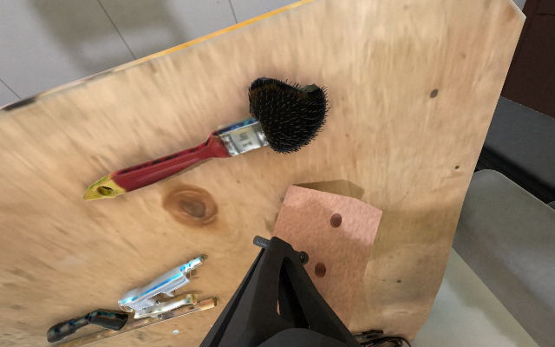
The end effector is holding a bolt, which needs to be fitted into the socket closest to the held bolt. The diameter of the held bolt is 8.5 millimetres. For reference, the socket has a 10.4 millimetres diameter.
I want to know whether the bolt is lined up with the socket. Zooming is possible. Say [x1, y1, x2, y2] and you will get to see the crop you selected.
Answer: [290, 230, 390, 330]
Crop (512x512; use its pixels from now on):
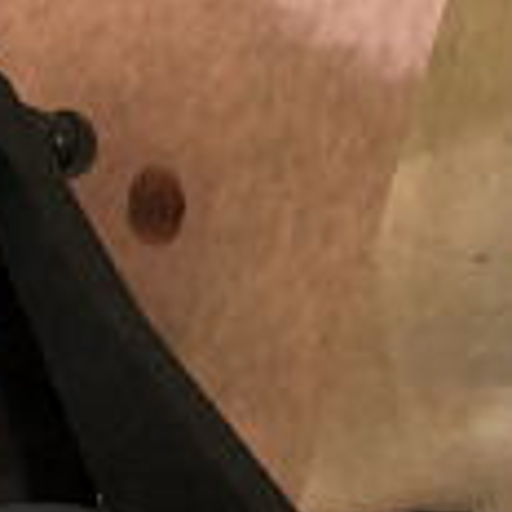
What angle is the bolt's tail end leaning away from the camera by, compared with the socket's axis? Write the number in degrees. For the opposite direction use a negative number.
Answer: 1.7
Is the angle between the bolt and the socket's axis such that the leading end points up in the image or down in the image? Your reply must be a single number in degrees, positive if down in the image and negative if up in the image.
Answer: 6.3
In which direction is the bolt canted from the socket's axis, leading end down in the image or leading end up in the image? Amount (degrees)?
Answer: 6.3 deg down
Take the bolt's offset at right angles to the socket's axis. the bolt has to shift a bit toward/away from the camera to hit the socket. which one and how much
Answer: toward, 2.7 mm
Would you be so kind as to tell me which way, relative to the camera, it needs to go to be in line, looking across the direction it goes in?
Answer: Toward the camera
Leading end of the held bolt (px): (81, 150)
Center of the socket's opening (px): (155, 205)
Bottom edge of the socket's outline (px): (149, 248)
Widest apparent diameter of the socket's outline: 85 px
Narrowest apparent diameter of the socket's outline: 58 px
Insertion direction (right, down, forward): [0.79, 0.35, 0.51]
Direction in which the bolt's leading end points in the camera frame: [0.78, 0.44, 0.45]
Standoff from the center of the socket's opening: 12.2 mm
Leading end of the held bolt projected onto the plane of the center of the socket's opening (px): (145, 165)
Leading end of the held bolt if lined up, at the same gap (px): (89, 192)
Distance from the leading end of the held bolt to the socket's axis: 5.5 mm
